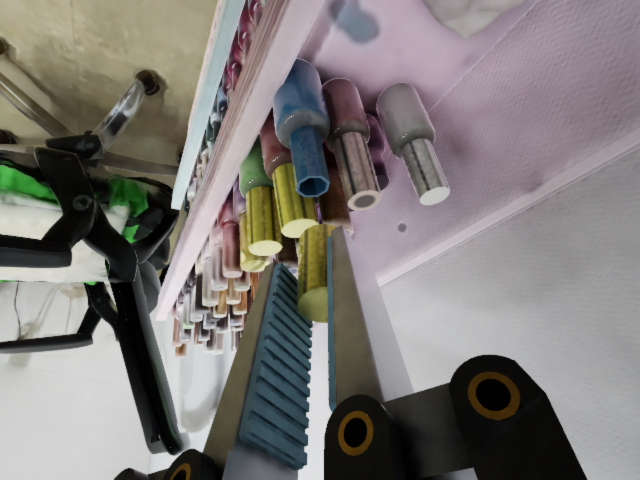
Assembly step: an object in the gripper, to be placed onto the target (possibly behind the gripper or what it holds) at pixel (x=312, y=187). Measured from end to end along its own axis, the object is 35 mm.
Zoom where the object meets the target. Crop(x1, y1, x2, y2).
crop(220, 170, 430, 380)
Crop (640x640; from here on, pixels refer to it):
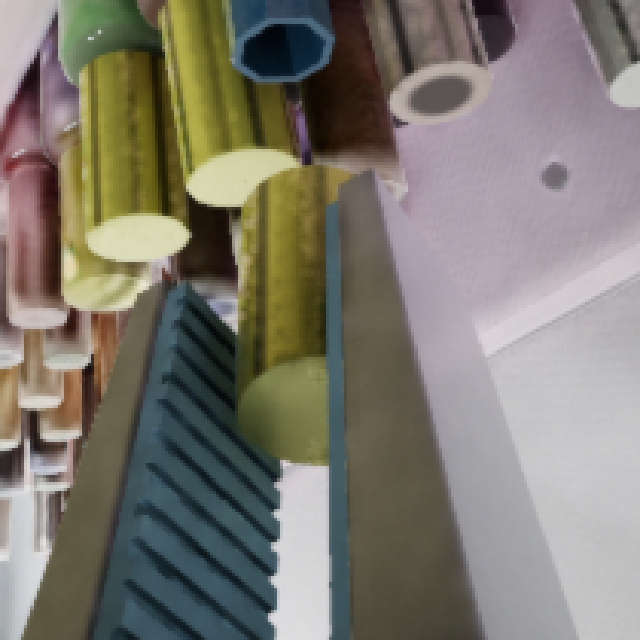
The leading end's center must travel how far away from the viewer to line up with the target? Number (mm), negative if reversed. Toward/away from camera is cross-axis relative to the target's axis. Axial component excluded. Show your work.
Leading end at (312, 220), target at (282, 51)
Gap along the axis ≈ 25.9 mm
Pushed straight on, it lands at (288, 78)
Its miss has a component of 27.0 px away from the viewer
Scale that way ≈ 3.98 px/mm
Offset = 27.0 / 3.98 = 6.8 mm
Answer: -6.8
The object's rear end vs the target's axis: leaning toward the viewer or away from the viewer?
Toward
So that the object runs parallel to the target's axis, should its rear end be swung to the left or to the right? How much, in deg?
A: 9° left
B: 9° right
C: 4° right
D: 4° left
C
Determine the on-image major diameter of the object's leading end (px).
145 px
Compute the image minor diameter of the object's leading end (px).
110 px
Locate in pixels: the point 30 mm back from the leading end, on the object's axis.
(322, 381)
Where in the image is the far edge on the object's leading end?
(319, 273)
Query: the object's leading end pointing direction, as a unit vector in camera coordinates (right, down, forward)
[-0.03, -0.63, 0.77]
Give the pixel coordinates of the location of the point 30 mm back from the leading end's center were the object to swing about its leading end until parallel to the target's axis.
(347, 423)
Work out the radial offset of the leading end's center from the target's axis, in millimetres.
6.8 mm
